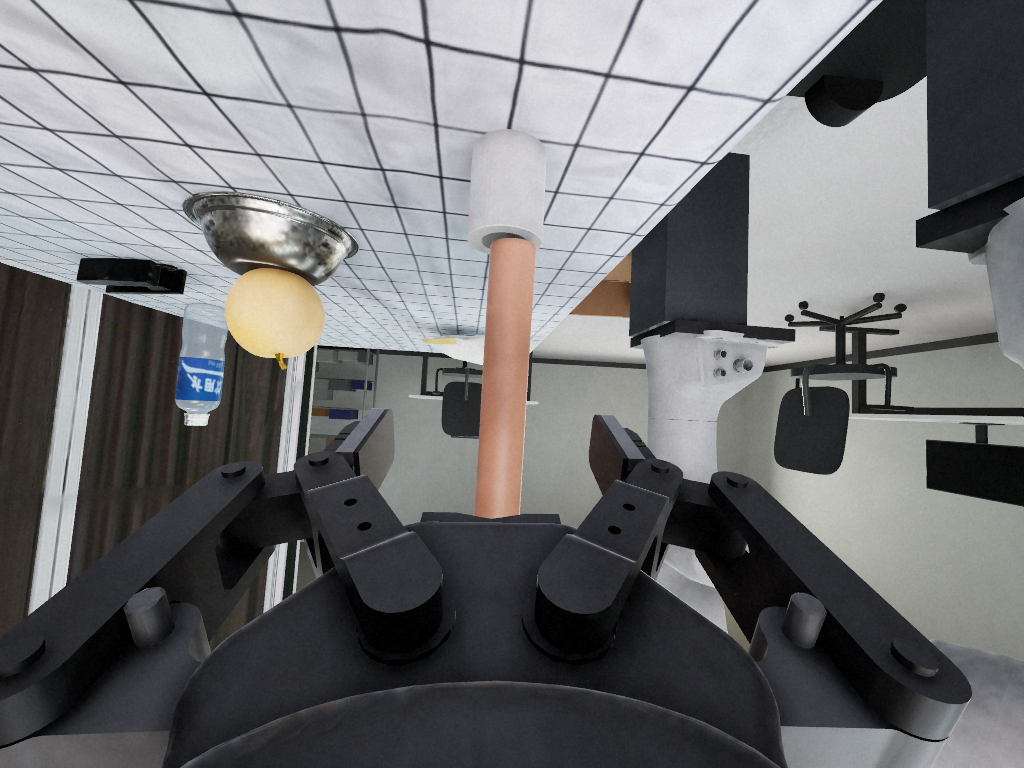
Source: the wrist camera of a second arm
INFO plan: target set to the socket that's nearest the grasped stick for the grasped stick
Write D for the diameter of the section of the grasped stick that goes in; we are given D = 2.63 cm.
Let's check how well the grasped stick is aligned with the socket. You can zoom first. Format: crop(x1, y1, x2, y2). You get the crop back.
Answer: crop(360, 170, 620, 430)
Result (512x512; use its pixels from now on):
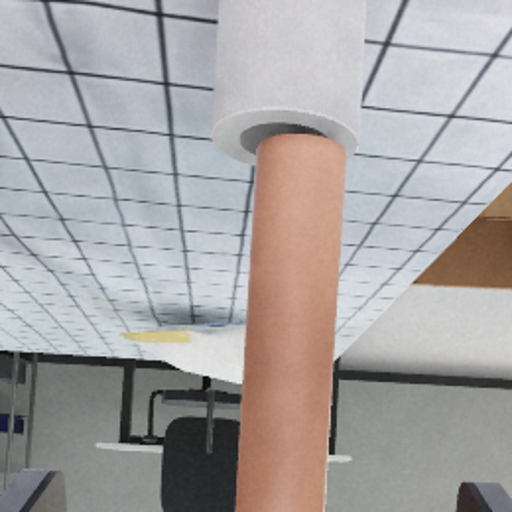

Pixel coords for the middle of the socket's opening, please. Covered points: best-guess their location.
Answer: (285, 143)

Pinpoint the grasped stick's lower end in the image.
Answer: (302, 146)

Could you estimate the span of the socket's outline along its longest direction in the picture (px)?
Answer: 93 px

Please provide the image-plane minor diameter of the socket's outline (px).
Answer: 38 px

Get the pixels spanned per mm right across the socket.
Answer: 3.4

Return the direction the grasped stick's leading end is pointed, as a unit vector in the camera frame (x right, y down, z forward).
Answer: [0.06, -1.00, -0.03]

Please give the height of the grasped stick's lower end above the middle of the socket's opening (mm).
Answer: 2.8 mm

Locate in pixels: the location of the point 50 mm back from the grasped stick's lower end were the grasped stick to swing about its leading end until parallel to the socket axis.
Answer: (293, 318)

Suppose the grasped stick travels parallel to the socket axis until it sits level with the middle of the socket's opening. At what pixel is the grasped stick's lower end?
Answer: (302, 137)

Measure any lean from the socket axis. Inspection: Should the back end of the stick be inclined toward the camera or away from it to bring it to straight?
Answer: The back end should be inclined 5° toward the camera.

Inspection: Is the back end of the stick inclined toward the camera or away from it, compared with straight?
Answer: The back end is inclined 5° away from the camera.

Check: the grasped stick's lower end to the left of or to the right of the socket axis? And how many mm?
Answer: Right, 5.0 mm

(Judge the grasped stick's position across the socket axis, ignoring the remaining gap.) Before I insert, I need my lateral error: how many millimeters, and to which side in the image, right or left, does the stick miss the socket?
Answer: 5.0 mm, right

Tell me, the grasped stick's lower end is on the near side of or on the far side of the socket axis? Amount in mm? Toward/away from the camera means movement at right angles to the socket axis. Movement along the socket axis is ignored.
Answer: Near side, 5.0 mm

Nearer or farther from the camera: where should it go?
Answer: farther
